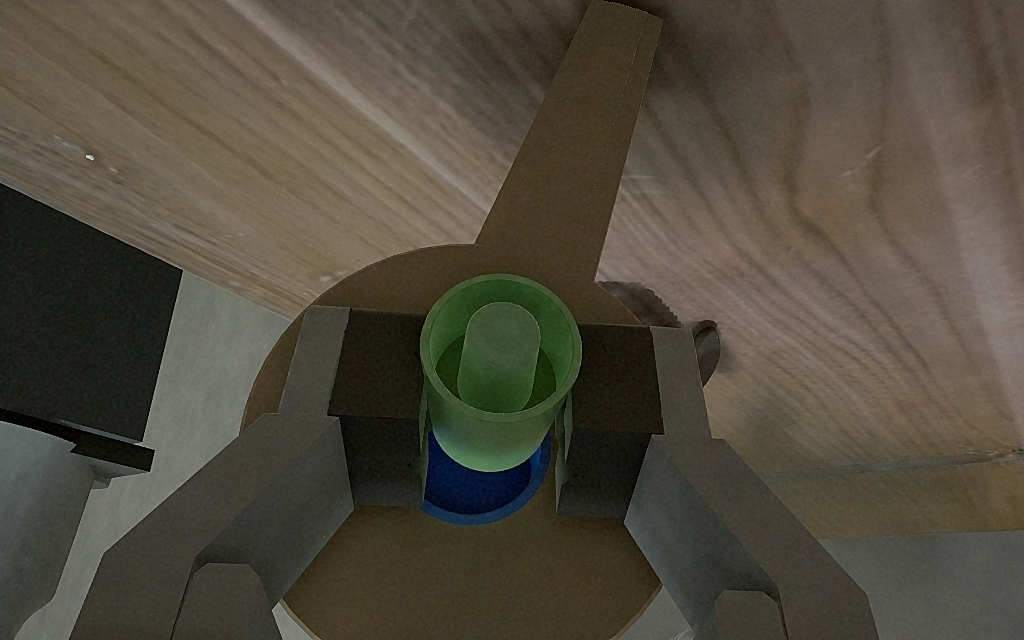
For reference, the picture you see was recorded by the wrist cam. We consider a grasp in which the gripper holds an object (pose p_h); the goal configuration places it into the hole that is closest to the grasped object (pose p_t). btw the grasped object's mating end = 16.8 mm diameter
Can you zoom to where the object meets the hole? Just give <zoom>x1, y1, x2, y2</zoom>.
<zoom>300, 310, 610, 620</zoom>
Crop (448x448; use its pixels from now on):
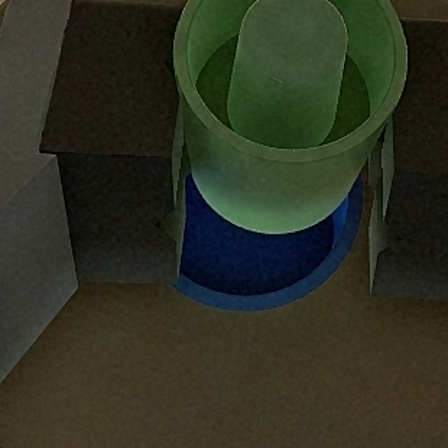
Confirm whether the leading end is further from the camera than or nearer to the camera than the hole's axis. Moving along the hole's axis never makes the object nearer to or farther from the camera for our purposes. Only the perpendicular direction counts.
Further
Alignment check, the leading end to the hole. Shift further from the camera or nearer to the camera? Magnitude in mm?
Nearer, 1.7 mm
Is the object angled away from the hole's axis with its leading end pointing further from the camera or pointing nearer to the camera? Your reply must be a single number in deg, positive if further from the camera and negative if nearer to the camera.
-1
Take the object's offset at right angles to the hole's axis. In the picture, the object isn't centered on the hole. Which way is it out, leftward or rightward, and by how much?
Rightward, 2.2 mm
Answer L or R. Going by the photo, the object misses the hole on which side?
R
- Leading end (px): [273, 150]
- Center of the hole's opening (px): [246, 192]
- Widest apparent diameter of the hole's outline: 204 px
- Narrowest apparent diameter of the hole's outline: 198 px
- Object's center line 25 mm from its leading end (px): [292, 44]
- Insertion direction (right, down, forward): [-0.07, 0.40, 0.91]
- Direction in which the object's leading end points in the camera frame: [-0.08, 0.42, 0.91]
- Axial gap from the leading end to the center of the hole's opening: 9.2 mm
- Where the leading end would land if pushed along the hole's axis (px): [270, 178]
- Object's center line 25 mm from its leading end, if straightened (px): [287, 48]
